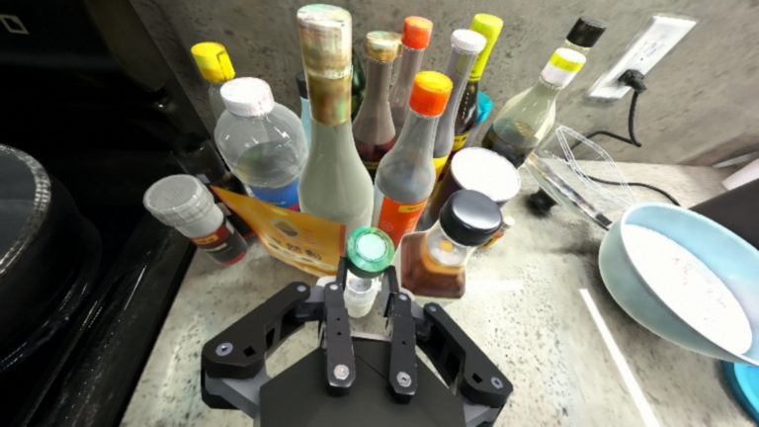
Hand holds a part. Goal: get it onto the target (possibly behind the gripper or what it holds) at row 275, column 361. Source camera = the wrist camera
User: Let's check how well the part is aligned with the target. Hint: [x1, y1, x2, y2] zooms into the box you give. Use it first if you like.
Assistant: [330, 210, 430, 310]
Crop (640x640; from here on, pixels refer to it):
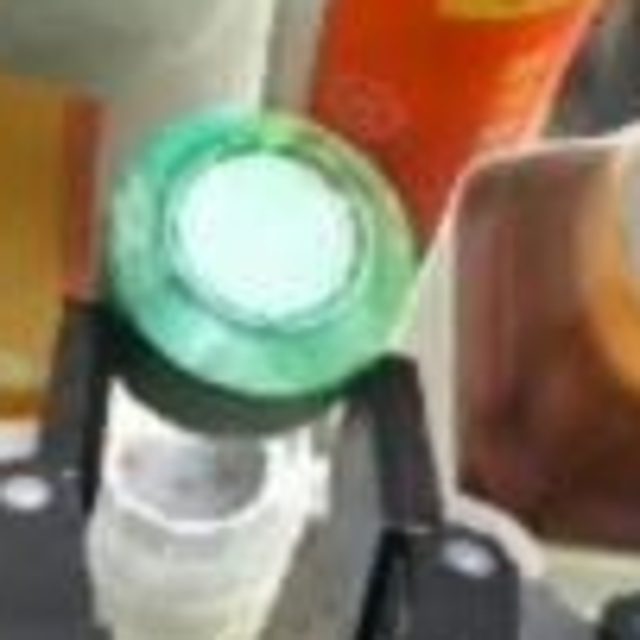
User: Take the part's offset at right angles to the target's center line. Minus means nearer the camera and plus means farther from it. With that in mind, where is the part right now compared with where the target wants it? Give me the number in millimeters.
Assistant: +6.6 mm
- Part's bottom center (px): (232, 304)
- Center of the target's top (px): (200, 420)
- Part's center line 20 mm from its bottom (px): (265, 238)
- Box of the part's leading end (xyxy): [88, 179, 370, 445]
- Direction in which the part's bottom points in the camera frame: [-0.25, 0.57, 0.78]
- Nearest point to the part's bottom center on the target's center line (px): (211, 347)
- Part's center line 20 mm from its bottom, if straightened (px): (243, 242)
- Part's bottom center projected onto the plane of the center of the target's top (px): (220, 381)
